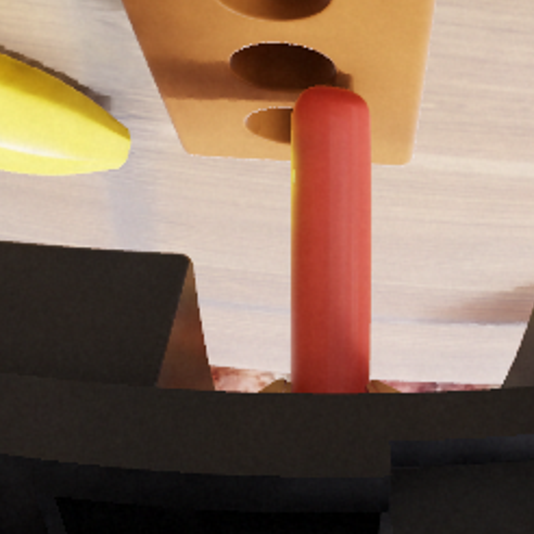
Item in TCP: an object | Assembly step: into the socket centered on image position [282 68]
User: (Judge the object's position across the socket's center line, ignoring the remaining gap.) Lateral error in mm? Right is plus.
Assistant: 9.6 mm
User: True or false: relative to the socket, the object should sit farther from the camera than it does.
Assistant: False
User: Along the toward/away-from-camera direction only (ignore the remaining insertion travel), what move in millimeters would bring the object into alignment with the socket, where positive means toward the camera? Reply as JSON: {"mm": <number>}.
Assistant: {"mm": 5.2}
